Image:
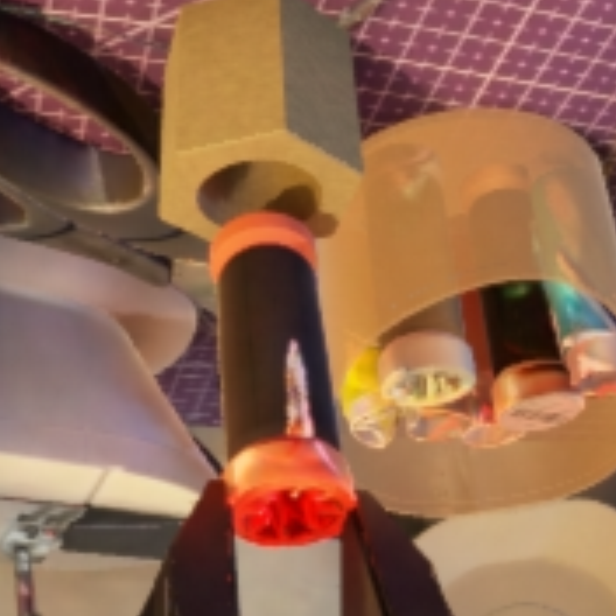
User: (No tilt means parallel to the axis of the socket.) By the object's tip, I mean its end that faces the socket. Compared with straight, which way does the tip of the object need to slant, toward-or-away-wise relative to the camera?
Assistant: Toward the camera
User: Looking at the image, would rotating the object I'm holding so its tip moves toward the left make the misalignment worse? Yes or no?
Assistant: Yes
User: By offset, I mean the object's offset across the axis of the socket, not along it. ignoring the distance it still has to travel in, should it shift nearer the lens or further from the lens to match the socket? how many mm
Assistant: nearer the lens, 7 mm
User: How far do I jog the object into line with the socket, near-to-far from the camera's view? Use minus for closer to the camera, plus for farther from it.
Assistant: -7 mm
